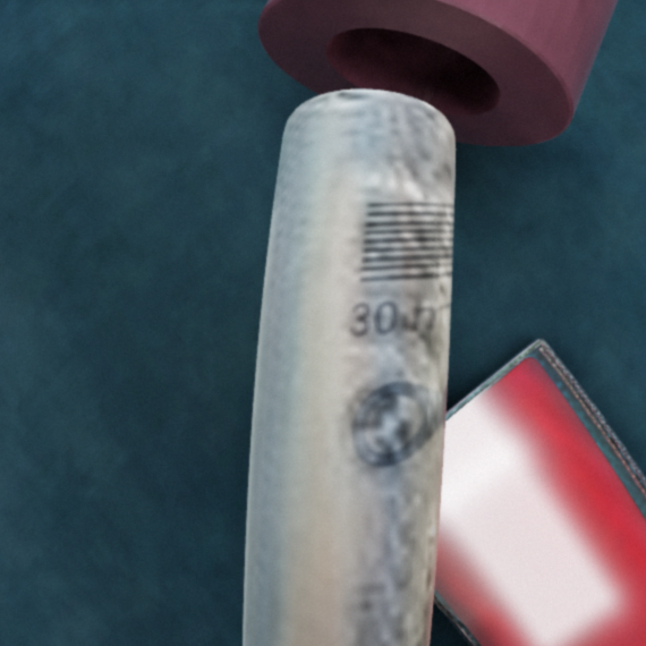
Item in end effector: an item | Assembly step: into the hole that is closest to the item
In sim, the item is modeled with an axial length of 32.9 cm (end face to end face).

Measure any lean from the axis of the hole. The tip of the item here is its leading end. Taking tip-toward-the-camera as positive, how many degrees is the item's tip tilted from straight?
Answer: -12 degrees

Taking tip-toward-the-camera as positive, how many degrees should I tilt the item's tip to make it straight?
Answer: 12 degrees

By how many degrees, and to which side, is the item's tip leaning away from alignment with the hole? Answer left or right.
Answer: 13 degrees, left

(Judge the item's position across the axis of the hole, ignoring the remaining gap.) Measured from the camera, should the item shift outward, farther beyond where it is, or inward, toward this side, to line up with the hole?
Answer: Inward

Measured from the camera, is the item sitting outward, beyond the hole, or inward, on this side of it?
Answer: Outward

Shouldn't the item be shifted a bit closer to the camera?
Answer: Yes

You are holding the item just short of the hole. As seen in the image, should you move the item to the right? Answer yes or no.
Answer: Yes
